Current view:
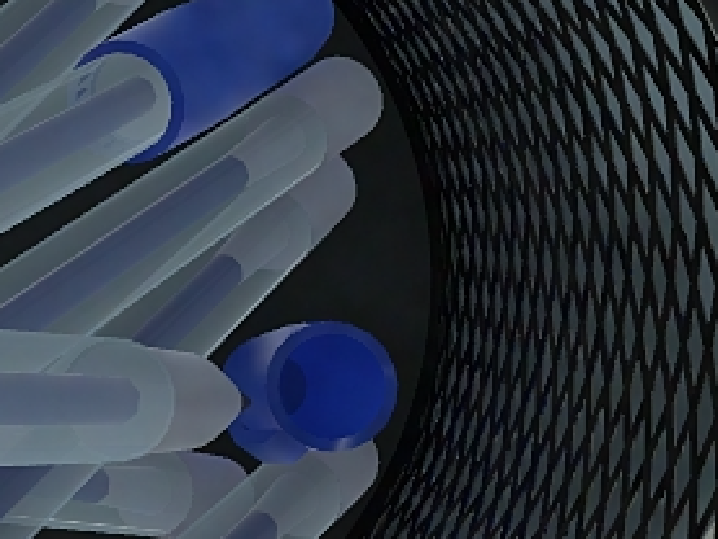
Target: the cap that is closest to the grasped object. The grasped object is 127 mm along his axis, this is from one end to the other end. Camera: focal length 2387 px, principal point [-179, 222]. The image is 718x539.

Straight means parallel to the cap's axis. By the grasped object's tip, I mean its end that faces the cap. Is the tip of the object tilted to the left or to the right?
The tip is tilted to the right.
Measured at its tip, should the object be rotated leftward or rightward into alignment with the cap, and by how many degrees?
Leftward, 25°
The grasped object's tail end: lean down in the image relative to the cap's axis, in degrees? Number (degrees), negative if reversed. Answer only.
-1
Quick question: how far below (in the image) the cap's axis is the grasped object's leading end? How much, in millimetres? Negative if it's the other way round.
1
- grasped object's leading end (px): [247, 402]
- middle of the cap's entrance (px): [331, 386]
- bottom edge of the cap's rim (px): [332, 439]
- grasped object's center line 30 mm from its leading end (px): [85, 399]
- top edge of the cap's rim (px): [330, 333]
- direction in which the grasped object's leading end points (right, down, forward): [0.48, 0.07, 0.88]
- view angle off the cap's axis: 8°
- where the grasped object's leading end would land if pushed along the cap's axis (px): [243, 401]
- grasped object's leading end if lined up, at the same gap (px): [337, 386]
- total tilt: 25°
